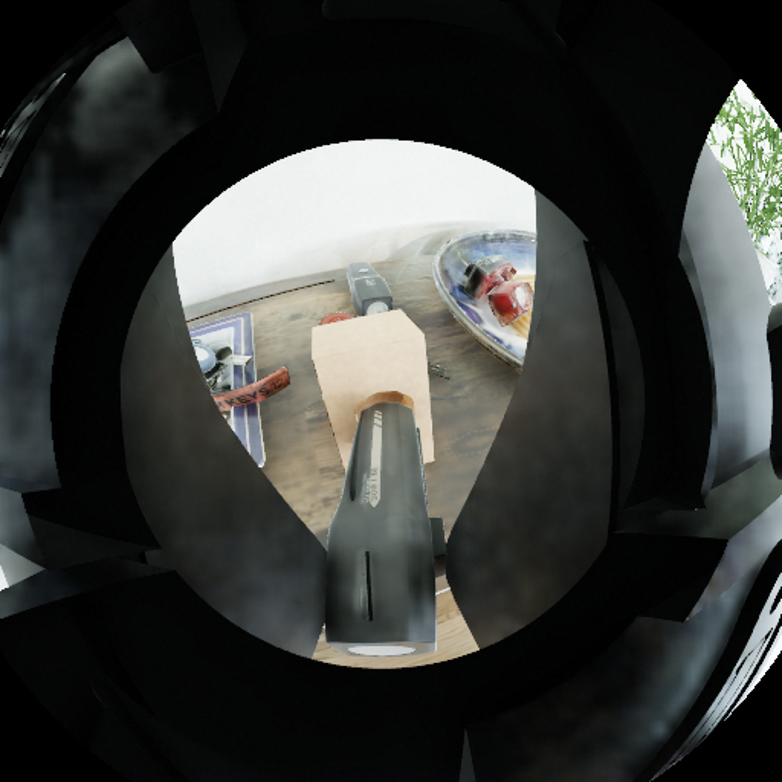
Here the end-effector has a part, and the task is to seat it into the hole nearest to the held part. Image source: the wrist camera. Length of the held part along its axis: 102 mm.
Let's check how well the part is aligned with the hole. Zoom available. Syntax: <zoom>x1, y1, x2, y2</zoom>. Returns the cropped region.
<zoom>240, 330, 550, 640</zoom>
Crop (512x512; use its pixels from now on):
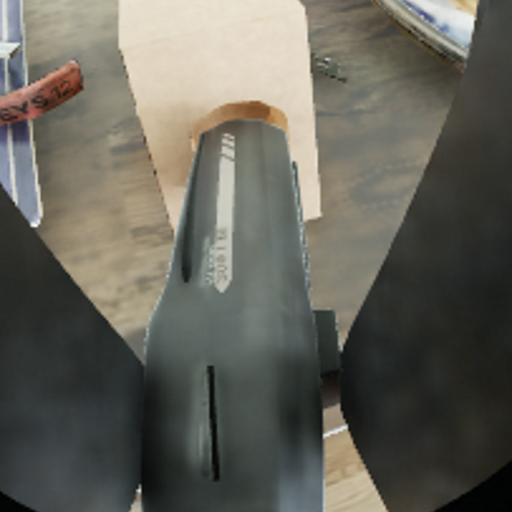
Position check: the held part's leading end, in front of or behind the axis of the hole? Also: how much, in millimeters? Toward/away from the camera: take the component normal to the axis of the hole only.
1 mm in front
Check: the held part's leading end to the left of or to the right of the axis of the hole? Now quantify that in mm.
1 mm right
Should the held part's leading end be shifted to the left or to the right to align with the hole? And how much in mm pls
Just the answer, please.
1 mm left
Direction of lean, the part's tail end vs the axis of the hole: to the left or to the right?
Left
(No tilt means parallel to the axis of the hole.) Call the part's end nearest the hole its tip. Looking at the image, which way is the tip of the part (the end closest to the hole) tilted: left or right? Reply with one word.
right
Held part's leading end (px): [243, 152]
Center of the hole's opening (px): [239, 146]
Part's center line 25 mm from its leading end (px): [243, 216]
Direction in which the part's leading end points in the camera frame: [-0.01, -0.57, 0.82]
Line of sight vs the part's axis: 40 deg
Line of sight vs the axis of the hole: 36 deg
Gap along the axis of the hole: 5 mm
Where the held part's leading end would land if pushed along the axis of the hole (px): [240, 143]
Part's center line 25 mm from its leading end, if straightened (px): [264, 208]
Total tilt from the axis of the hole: 13 deg
